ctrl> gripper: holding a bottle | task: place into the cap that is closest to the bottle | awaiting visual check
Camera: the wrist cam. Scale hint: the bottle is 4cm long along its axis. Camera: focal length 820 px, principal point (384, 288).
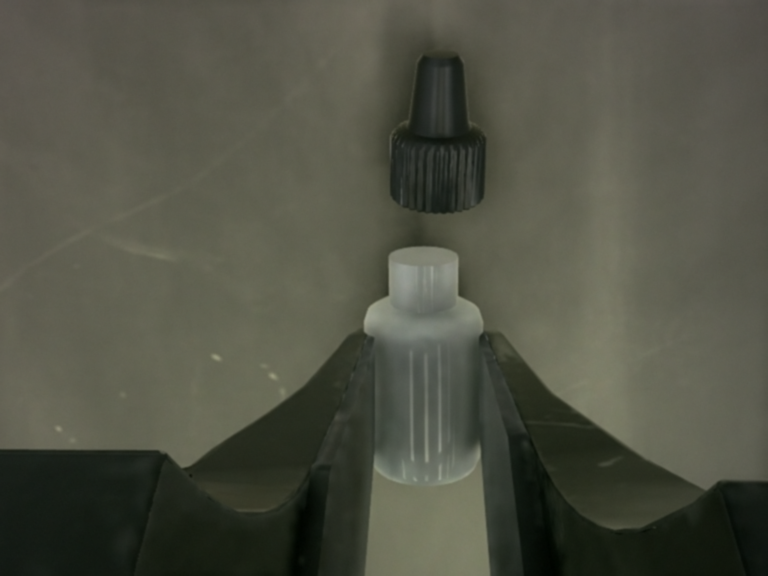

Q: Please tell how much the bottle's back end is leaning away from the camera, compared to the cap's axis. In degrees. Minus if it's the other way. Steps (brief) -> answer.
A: Leading end at (423, 256)
30 mm back along its center line: (423, 413)
If it were straight, that would be at (420, 395)
The difference has a component of 20.8 px towards the camera
At about 3.4 px/mm, that's 20.8 / 3.4 = 6.1 mm
Its back end leans asin(6.1 / 30) = 12° that way, so its leading end points away from the camera
So: -12
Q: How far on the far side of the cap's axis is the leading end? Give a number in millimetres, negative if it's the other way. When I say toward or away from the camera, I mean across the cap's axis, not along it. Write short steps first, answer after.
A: Leading end at (423, 256), cap at (436, 195)
Gap along the axis ≈ 10.0 mm
Pushed straight in, it lands at (424, 203)
Its miss has a component of 7.4 px towards the camera
Scale that way ≈ 2.51 px/mm
Offset = 7.4 / 2.51 = 2.9 mm
So: -2.9
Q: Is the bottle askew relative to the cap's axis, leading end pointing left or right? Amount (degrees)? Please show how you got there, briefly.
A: Leading end at (423, 256)
30 mm back along its center line: (423, 413)
If it were straight, that would be at (420, 395)
The difference has a component of 3.9 px right
At about 5.37 px/mm, that's 3.9 / 5.37 = 0.7 mm
Its back end leans asin(0.7 / 30) = 1° that way, so its leading end points left
So: 1° left
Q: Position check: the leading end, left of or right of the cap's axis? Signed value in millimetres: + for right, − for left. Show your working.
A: Leading end at (423, 256), cap at (436, 195)
Gap along the axis ≈ 10.0 mm
Pushed straight in, it lands at (424, 203)
Its miss has a component of 12.0 px left
Scale that way ≈ 6.02 px/mm
Offset = 12.0 / 6.02 = 2.0 mm
So: -2.0
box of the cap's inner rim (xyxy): [399, 180, 474, 212]
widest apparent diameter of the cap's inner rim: 76 px
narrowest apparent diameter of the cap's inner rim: 31 px
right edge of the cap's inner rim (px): (475, 196)
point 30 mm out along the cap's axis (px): (432, 343)
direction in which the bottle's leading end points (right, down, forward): [-0.01, -0.95, -0.32]
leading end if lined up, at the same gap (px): (435, 248)
